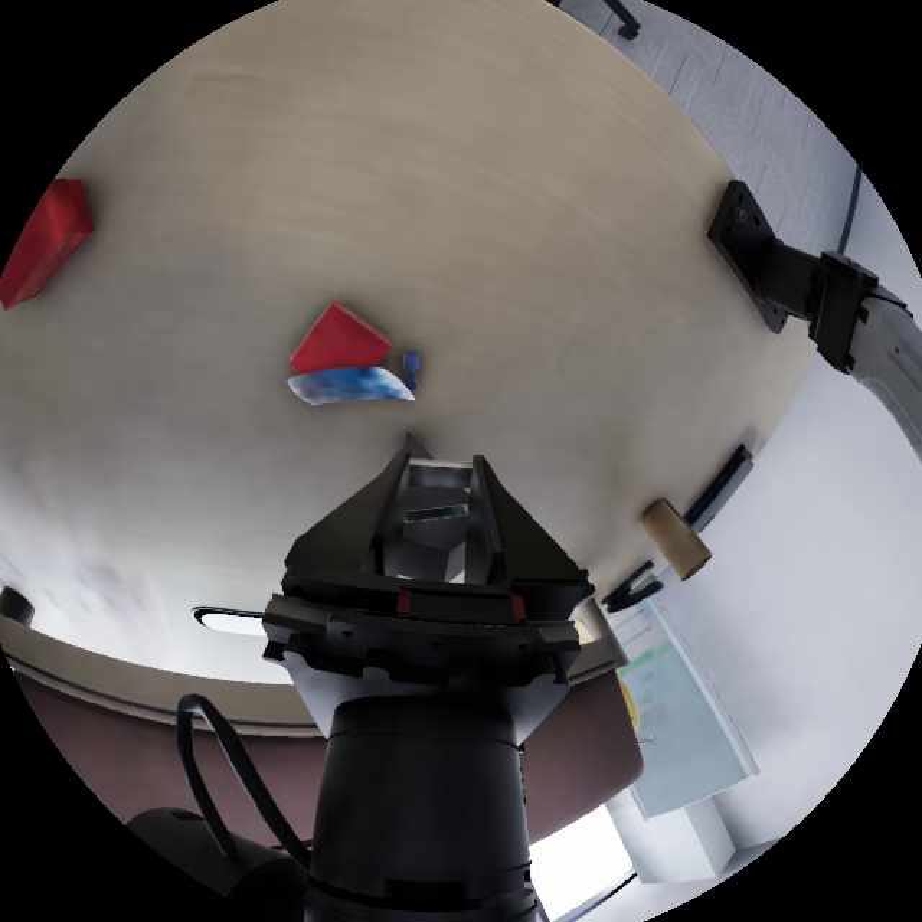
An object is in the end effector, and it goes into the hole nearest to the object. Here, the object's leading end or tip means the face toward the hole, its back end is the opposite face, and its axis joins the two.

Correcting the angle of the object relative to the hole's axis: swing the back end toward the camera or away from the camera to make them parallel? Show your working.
If it were straight, the object would be seen about 49° from end-on
It's seen about 56° from end-on
Its back end leans 56 - 49 = 7° away from the camera, so its leading end points toward the camera
Answer: toward
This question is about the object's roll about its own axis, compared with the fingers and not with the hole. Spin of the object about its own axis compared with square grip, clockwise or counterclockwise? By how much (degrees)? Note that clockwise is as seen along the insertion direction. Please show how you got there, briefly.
Across its leading end, its midline runs from [408, 481] to [471, 485]
Square in the fingers, that would run from [408, 479] to [472, 487]
So it's rolled about 6° counterclockwise
Answer: counterclockwise, 6 degrees
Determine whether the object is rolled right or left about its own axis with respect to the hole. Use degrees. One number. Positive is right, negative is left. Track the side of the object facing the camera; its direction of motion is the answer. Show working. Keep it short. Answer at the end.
Across its leading end, its midline runs from [408, 481] to [471, 485]
Matched to the hole, that would run from [408, 485] to [470, 481]
So it's rolled about 11° left
Answer: -11
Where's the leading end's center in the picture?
[440, 483]
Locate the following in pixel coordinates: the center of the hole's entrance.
[436, 513]
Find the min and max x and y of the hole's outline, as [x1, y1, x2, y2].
[404, 505, 467, 522]
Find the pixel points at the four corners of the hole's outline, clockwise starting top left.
[404, 512], [463, 505], [467, 514], [407, 522]
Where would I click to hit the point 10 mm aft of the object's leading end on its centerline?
[442, 465]
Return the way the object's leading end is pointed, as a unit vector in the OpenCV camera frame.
[-0.14, 0.85, 0.50]
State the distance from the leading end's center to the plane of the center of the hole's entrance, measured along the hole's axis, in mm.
20.3 mm
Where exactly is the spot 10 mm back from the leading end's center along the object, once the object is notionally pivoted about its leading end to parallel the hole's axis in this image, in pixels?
[442, 466]
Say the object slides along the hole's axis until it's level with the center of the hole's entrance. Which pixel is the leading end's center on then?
[436, 513]
